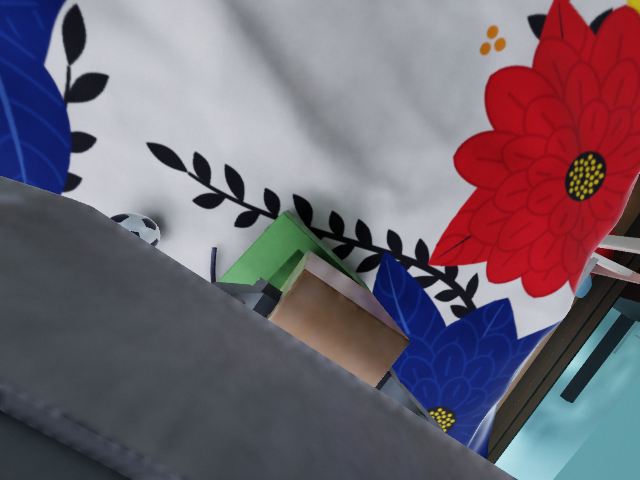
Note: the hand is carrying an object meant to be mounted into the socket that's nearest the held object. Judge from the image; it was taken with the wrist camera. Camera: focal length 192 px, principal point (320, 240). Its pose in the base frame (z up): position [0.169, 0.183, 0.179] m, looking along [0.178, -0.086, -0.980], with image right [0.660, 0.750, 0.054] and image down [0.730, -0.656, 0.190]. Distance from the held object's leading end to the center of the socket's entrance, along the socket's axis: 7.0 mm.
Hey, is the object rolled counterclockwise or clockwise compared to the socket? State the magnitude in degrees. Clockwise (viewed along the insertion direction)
9° counterclockwise

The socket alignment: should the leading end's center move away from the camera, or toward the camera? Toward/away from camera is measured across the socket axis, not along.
Away

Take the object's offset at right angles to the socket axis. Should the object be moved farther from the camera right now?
Yes

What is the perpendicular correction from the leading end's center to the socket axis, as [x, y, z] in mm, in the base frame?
[-6.2, -12.8, 0.0]

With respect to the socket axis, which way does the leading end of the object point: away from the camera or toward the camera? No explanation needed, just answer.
Away

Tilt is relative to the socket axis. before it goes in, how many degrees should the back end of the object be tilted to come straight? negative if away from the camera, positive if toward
-5°

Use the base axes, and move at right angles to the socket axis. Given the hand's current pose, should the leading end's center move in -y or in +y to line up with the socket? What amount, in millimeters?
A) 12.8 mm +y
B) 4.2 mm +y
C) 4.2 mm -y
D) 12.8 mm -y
D

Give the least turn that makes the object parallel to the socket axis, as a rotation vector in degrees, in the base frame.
[3, 5, 0]

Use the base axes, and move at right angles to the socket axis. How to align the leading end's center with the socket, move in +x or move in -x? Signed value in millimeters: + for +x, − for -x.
-6.2

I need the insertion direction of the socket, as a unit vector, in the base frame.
[0.00, 0.00, -1.00]

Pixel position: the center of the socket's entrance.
(300, 304)

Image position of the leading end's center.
(318, 303)

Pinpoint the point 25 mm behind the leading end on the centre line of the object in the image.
(318, 320)

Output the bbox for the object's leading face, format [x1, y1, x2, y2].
[262, 249, 372, 355]

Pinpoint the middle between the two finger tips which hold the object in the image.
(317, 328)

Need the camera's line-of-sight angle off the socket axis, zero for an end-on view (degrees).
29

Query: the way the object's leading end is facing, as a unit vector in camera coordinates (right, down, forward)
[-0.03, -0.10, 1.00]

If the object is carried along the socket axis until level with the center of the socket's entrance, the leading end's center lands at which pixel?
(317, 299)

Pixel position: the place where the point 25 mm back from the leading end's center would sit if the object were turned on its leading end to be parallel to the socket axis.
(319, 324)
